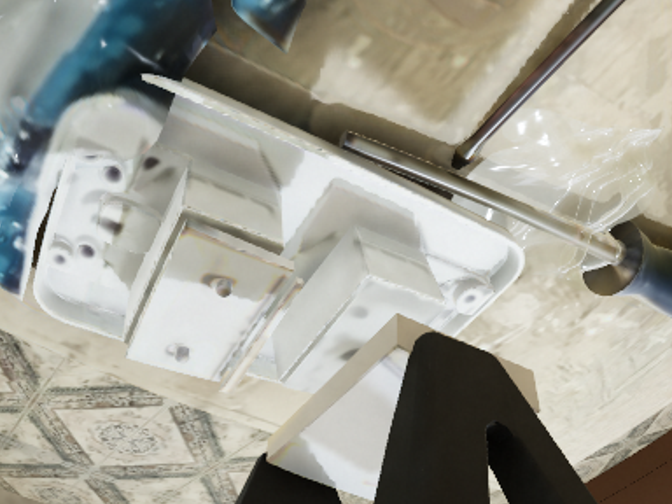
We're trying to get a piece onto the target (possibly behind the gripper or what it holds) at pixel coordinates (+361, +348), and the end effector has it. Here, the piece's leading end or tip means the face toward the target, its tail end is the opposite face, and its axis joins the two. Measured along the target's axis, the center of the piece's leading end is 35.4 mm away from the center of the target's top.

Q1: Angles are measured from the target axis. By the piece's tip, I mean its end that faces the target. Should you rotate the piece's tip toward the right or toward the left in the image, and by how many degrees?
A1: Toward the left, 12°

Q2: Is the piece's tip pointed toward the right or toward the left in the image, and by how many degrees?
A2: Toward the right, 12°
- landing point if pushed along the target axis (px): [357, 274]

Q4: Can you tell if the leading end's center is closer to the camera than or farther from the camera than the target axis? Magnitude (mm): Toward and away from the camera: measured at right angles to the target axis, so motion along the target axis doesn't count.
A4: closer, 26.5 mm

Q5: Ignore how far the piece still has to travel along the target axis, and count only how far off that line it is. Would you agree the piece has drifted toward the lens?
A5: Yes

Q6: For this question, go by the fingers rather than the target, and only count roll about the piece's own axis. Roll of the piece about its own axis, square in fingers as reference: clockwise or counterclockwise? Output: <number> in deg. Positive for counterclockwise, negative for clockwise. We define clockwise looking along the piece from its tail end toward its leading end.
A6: 6
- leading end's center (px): [388, 411]
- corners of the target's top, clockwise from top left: [373, 275], [450, 302], [352, 403], [280, 388]
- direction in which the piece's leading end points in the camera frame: [0.00, -0.67, 0.74]

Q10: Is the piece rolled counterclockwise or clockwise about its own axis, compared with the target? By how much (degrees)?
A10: counterclockwise, 3°
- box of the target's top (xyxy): [280, 275, 450, 403]

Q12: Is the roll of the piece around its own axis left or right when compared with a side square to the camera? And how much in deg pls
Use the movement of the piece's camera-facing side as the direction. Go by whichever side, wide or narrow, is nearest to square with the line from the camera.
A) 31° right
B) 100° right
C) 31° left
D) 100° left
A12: A
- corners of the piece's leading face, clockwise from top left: [391, 310], [536, 369], [387, 473], [268, 438]
